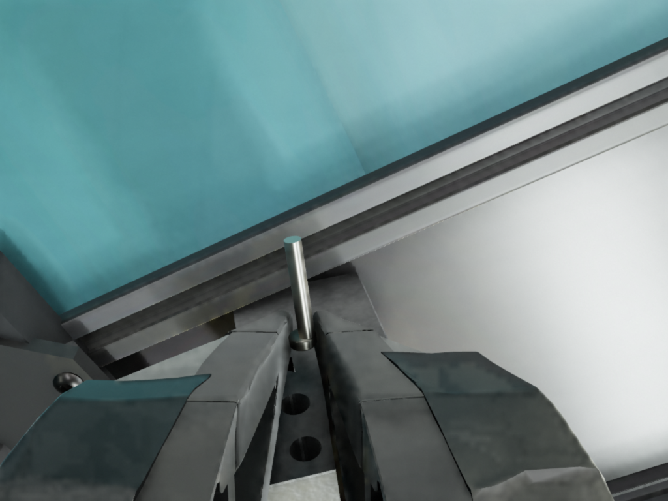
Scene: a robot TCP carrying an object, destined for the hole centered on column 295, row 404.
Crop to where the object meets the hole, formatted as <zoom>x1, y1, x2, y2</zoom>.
<zoom>210, 180, 480, 450</zoom>
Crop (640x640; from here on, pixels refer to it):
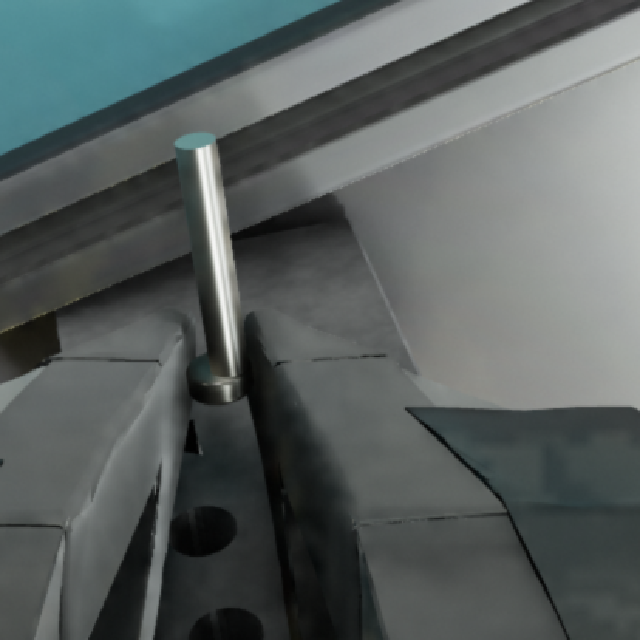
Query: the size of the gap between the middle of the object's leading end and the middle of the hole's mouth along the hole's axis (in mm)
14.3 mm
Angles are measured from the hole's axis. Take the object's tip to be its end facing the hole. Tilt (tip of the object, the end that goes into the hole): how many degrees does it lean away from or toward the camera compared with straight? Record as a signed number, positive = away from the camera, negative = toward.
-7°
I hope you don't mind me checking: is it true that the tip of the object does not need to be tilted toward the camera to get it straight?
Yes
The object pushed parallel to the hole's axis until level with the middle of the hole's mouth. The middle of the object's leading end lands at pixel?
(238, 492)
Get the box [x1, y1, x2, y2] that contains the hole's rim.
[167, 505, 237, 556]
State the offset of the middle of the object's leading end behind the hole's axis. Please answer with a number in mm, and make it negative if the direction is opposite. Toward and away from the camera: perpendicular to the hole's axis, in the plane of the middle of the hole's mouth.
4.8
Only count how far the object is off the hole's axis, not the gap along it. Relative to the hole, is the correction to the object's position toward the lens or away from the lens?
Toward the lens
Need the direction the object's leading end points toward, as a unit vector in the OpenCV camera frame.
[0.11, 0.91, 0.40]
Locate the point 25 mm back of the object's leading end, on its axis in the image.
(187, 169)
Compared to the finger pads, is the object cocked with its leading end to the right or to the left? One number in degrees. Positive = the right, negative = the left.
7
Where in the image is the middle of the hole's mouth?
(202, 530)
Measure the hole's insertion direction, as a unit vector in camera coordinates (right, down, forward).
[0.10, 0.85, 0.52]
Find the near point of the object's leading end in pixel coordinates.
(225, 407)
